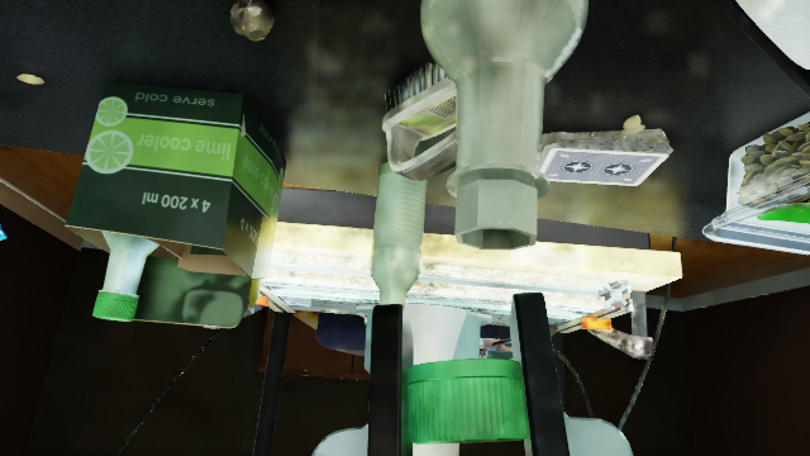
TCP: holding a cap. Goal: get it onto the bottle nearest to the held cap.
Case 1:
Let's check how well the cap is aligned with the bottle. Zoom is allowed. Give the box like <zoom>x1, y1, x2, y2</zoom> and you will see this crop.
<zoom>270, 70, 650, 450</zoom>
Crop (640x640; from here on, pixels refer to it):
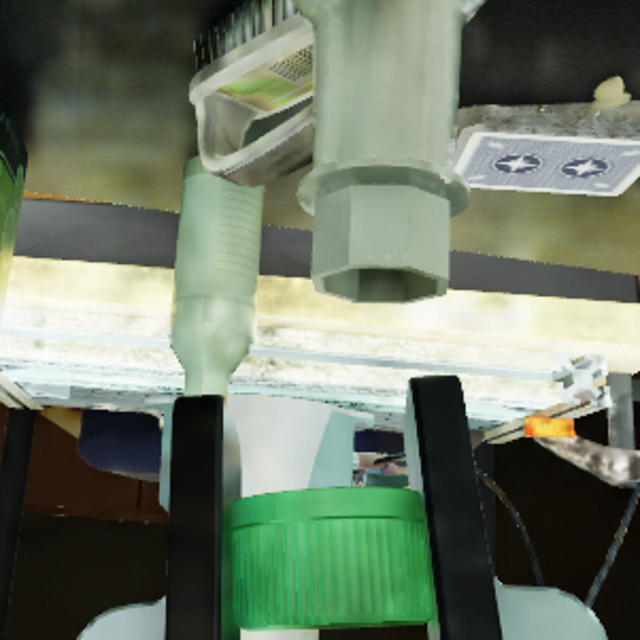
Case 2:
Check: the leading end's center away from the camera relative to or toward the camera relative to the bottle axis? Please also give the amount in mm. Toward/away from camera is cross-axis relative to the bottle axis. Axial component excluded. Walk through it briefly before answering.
Leading end at (325, 500), bottle at (379, 285)
Gap along the axis ≈ 31.6 mm
Pushed straight on, it lands at (335, 275)
Its miss has a component of 8.3 px toward the camera
Scale that way ≈ 1.97 px/mm
Offset = 8.3 / 1.97 = 4.2 mm
=> 4.2 mm toward
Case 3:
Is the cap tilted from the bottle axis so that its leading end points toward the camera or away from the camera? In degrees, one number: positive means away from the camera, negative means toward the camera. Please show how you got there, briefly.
If it were straight, the cap would be seen about 87° from end-on
It's seen about 83° from end-on
Its back end leans 87 - 83 = 4° toward the camera, so its leading end points away from the camera
=> +4
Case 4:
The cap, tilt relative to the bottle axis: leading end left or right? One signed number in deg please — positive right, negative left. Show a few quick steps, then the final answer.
Leading end at (325, 500)
10 mm back along its center line: (331, 579)
If it were straight, that would be at (321, 578)
The difference has a component of 9.5 px right
At about 7.69 px/mm, that's 9.5 / 7.69 = 1.2 mm
Its back end leans asin(1.2 / 10) = 7° that way, so its leading end points left
=> -7
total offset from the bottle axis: 7.8 mm
